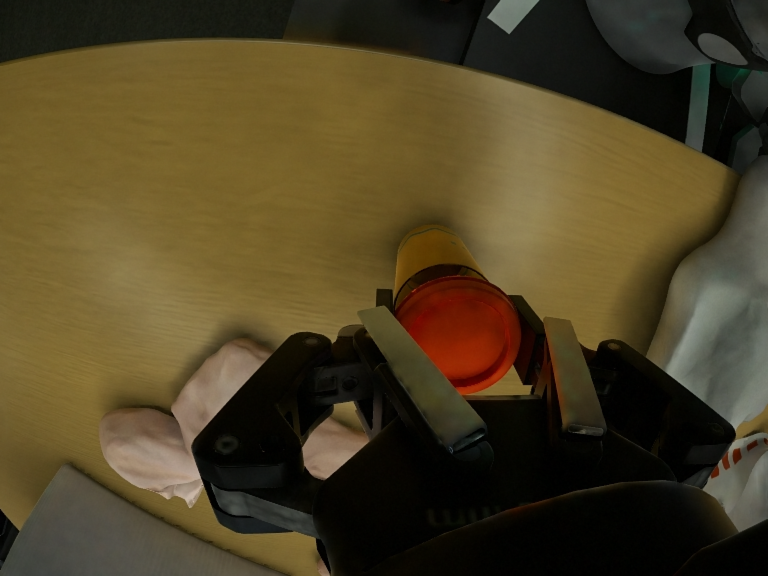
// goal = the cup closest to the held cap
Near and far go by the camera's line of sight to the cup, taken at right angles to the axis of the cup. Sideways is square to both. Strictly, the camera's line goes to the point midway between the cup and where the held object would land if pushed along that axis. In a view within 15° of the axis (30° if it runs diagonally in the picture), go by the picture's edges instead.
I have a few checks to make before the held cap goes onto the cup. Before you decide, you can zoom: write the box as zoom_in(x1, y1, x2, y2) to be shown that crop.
zoom_in(320, 210, 530, 420)
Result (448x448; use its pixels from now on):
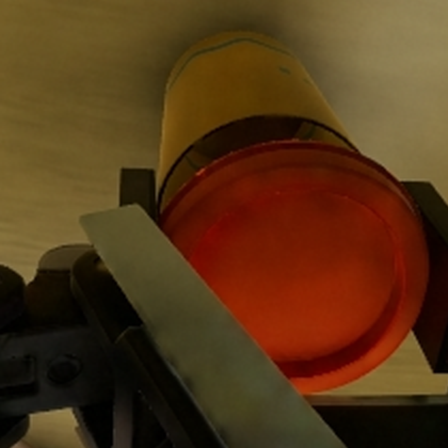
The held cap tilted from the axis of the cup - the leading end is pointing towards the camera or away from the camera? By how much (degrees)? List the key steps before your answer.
Leading end at [288, 269]
10 mm back along its center line: [298, 299]
If it were straight, that would be at [299, 302]
The difference has a component of 2.6 px towards the camera
At about 4.42 px/mm, that's 2.6 / 4.42 = 0.6 mm
Its tail end leans asin(0.6 / 10) = 3° that way, so its leading end points away from the camera
Answer: 3° away
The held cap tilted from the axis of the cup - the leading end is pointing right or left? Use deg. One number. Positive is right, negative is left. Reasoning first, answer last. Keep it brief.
Leading end at [288, 269]
10 mm back along its center line: [298, 299]
If it were straight, that would be at [299, 302]
The difference has a component of 0.4 px left
At about 5.76 px/mm, that's 0.4 / 5.76 = 0.1 mm
Its tail end leans asin(0.1 / 10) = 1° that way, so its leading end points right
Answer: 1
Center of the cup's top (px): [269, 214]
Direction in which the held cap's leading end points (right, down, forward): [-0.03, -0.42, 0.91]
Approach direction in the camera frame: [-0.06, -0.47, 0.88]
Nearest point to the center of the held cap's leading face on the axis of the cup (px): [288, 268]
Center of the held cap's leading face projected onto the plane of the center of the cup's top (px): [268, 215]
